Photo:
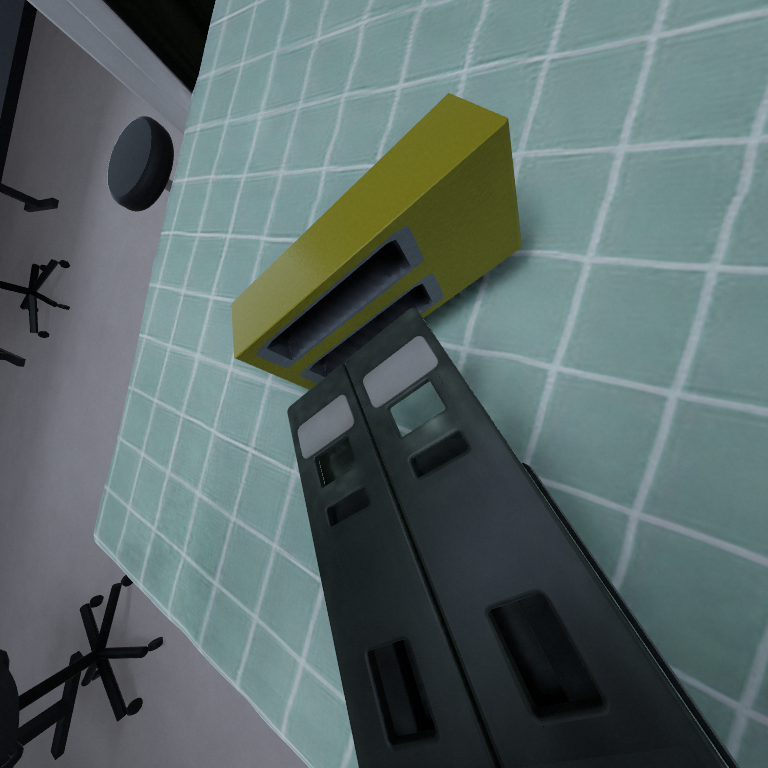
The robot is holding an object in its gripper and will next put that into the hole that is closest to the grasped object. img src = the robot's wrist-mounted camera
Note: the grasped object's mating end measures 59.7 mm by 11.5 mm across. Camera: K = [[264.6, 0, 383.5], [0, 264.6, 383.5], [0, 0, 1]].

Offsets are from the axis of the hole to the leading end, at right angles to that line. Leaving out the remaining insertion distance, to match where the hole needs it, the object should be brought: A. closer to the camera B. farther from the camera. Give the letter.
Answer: A
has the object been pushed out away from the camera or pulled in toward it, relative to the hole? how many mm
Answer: pushed out away from the camera, 7.4 mm
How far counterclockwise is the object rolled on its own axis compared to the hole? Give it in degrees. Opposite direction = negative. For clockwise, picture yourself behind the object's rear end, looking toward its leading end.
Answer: +2.7
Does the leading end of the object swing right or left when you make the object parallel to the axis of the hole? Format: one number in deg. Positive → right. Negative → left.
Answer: +1.4
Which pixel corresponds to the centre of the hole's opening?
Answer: (336, 308)
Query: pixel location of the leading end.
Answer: (351, 366)
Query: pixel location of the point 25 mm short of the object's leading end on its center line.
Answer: (376, 427)
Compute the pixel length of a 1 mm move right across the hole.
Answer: 2.7
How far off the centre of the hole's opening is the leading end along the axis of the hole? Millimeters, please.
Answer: 22.9 mm
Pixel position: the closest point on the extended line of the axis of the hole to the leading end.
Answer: (353, 351)
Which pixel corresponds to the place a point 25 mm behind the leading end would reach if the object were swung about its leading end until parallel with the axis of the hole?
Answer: (374, 427)
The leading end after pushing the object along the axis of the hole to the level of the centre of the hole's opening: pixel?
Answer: (336, 324)
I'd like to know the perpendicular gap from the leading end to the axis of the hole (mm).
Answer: 7.7
